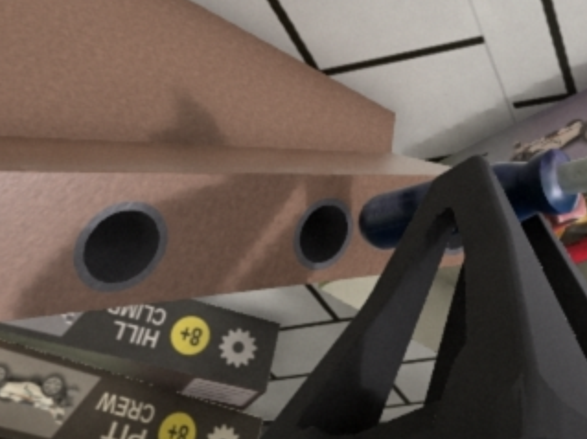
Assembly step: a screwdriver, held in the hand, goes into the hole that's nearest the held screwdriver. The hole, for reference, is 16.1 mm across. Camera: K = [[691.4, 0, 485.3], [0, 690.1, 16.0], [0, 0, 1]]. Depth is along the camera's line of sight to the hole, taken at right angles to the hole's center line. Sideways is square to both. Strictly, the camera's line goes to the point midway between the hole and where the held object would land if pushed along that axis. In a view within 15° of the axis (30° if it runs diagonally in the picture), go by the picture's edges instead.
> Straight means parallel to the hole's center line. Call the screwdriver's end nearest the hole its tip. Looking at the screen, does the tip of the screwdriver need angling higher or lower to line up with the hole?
Higher
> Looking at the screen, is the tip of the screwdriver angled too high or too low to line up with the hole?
Too low
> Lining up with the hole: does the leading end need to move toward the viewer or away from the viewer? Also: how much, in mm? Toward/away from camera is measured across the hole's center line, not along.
toward, 1 mm
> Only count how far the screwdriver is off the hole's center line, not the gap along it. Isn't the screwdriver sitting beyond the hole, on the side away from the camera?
Yes
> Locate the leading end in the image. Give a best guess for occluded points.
[371, 224]
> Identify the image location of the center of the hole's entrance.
[324, 233]
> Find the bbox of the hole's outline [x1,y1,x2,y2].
[299, 205, 347, 262]
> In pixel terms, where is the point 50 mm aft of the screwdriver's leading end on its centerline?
[511, 192]
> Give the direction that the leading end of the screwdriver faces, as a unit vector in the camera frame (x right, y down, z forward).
[-0.73, 0.33, 0.60]
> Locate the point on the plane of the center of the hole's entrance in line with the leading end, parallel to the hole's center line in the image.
[336, 212]
